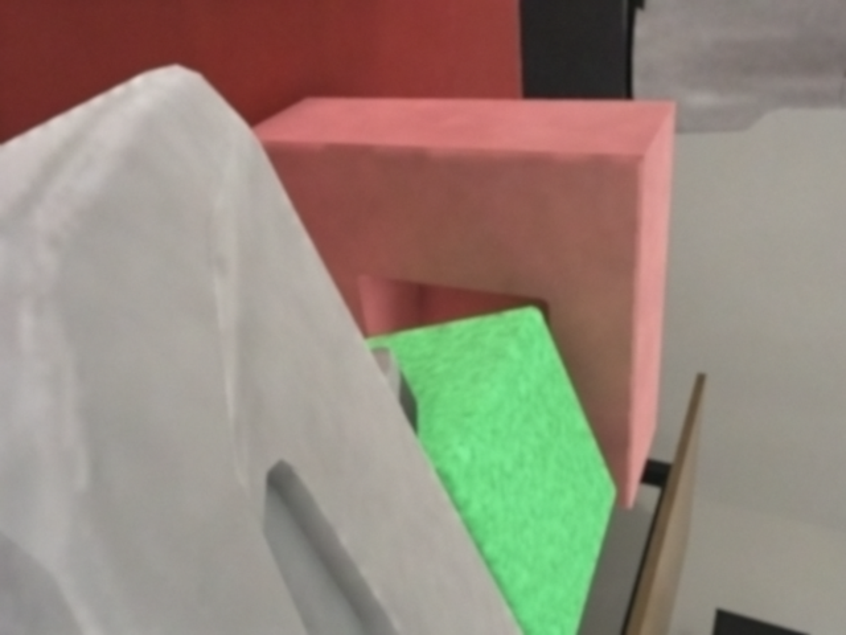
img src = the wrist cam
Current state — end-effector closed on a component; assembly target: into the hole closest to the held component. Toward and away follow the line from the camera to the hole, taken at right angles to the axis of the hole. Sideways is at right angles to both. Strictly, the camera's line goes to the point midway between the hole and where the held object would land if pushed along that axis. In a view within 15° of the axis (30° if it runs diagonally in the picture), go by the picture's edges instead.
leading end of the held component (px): [479, 413]
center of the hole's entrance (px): [456, 370]
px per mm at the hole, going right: 3.4
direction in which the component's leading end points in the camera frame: [0.40, -0.52, 0.75]
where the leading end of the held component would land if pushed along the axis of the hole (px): [506, 368]
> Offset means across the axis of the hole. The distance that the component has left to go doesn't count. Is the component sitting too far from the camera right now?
No
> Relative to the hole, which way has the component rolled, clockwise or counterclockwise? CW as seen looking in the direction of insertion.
counterclockwise
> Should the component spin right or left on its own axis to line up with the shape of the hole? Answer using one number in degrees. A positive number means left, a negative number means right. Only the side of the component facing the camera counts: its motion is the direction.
-19.4
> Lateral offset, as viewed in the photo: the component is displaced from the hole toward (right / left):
Right
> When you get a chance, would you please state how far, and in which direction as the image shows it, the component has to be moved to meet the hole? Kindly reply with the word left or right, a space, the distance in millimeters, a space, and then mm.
left 11.6 mm
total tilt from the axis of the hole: 2.0°
